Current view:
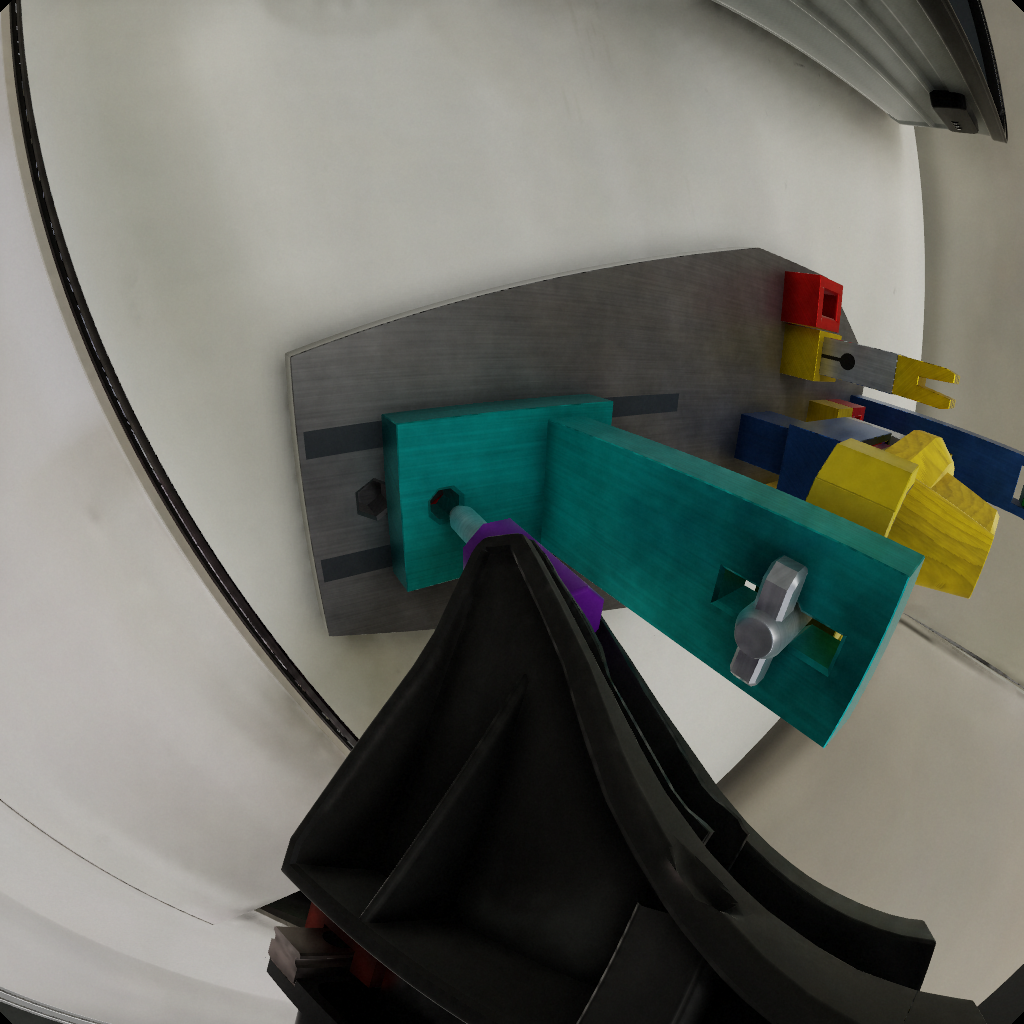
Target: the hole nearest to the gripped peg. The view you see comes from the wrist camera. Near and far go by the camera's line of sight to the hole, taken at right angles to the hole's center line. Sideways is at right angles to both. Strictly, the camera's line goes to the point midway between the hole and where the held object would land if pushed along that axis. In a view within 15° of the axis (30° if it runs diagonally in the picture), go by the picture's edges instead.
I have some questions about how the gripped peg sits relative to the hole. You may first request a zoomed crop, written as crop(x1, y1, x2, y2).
crop(410, 470, 520, 580)
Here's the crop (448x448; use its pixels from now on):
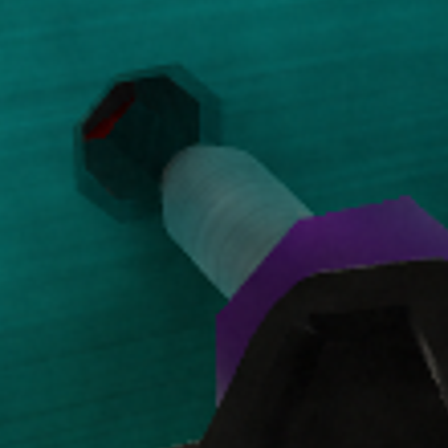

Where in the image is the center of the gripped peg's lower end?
(192,176)

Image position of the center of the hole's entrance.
(149,143)

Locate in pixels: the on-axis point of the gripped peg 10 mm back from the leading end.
(252,237)

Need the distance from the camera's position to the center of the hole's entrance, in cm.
14.3 cm

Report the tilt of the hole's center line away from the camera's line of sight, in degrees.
33.0

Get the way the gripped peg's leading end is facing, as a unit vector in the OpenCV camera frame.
[-0.49, -0.41, 0.77]

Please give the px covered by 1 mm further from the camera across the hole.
11.7

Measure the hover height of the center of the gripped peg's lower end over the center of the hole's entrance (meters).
0.002

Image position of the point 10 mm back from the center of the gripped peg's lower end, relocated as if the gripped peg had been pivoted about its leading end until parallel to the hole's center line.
(257,230)

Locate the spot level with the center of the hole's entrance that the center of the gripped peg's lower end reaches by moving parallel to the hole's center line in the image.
(180,165)

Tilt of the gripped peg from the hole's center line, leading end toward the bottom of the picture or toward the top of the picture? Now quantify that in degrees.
3.4° up

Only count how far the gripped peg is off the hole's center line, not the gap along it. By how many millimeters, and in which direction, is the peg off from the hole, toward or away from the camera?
3 mm away from the camera

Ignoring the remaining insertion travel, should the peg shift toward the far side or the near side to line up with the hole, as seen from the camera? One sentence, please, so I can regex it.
It should shift toward the near side.
